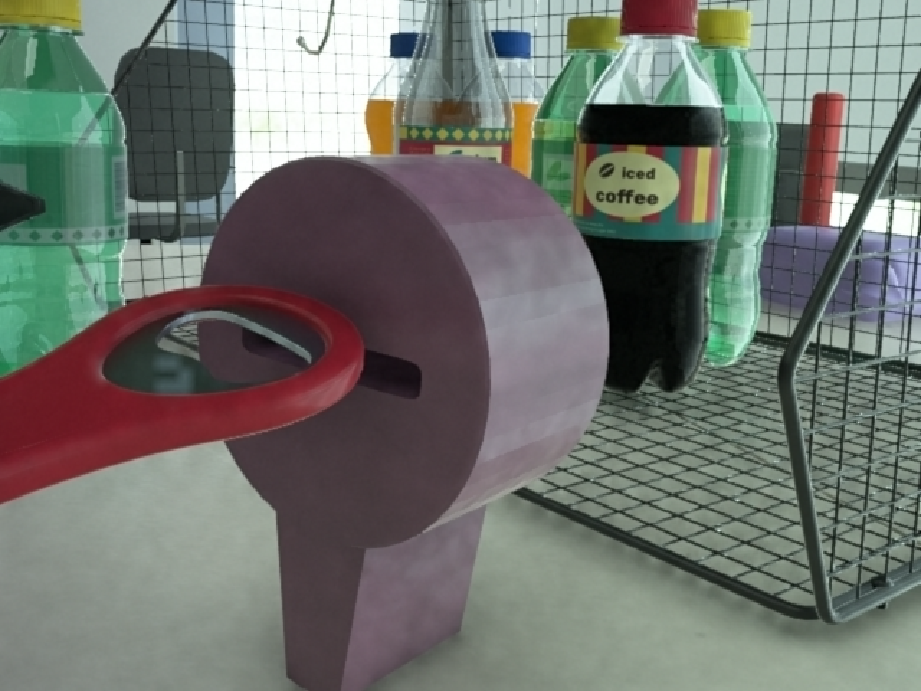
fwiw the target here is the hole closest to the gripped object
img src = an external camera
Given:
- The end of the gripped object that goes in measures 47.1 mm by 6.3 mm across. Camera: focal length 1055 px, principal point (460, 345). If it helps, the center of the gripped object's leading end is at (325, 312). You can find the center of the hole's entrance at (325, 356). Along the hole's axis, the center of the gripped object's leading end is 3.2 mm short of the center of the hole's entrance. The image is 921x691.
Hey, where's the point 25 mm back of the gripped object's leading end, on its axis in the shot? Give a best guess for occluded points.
(221, 353)
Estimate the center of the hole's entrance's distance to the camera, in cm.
21.0 cm
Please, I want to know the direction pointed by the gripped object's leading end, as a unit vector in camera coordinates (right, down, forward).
[0.63, -0.31, 0.71]
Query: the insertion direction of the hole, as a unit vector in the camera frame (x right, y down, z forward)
[0.59, -0.15, 0.79]
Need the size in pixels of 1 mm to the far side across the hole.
3.6
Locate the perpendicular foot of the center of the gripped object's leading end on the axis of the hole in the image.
(314, 359)
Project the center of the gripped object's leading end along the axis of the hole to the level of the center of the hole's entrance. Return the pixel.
(336, 310)
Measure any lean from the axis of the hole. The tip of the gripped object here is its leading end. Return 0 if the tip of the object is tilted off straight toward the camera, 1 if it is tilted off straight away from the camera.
0
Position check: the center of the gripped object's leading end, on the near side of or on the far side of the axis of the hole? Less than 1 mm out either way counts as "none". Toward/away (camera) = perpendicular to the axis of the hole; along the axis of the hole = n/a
Near side
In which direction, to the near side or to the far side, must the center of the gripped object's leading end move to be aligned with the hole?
Far side
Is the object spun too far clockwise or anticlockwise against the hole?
clockwise
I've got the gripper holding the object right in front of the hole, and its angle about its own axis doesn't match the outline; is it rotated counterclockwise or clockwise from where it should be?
It's rotated 8° clockwise from where it should be.
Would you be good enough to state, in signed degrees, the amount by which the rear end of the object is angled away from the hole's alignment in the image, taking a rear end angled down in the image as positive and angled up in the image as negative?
+9°
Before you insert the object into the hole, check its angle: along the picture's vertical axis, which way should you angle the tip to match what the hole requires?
Down
